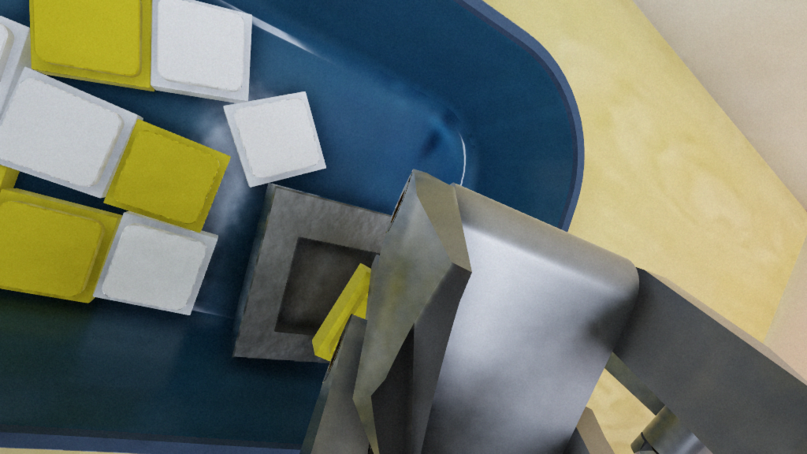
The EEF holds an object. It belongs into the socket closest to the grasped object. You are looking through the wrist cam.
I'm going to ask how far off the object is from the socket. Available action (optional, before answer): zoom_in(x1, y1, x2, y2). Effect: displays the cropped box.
zoom_in(220, 170, 500, 450)
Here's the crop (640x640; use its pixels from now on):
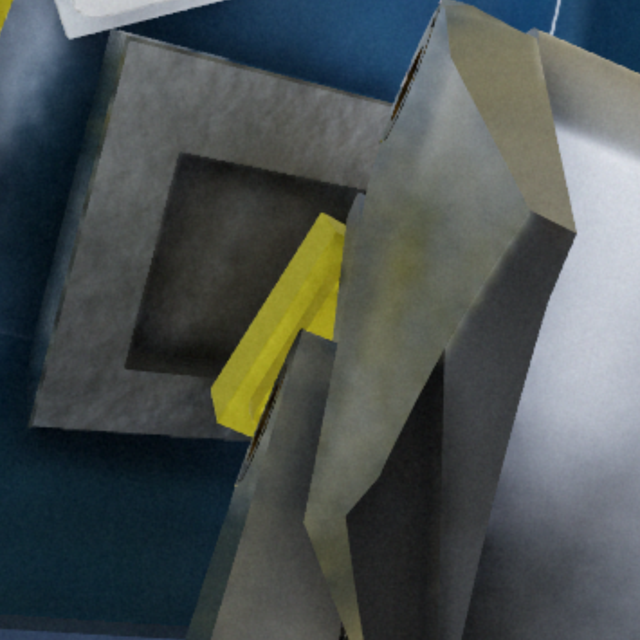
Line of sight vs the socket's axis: 22°

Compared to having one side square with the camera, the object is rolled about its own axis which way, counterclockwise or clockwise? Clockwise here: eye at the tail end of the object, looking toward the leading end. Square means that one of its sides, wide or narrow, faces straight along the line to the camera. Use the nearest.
Counterclockwise

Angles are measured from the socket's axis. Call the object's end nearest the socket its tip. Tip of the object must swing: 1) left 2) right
1

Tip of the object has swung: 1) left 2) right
2
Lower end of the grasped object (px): (351, 341)
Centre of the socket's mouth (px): (259, 277)

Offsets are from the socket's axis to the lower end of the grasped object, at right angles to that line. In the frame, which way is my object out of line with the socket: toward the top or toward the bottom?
bottom

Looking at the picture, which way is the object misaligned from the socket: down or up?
Down

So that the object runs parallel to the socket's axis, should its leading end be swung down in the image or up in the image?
Down

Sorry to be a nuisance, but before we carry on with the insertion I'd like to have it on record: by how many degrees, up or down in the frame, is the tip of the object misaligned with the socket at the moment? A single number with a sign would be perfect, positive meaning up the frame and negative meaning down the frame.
+4°
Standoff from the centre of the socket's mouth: 20.0 mm
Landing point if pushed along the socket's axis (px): (313, 300)

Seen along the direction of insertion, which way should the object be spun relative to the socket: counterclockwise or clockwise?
It should be spun counterclockwise.

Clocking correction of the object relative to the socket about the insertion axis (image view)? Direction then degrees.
CCW 16 deg
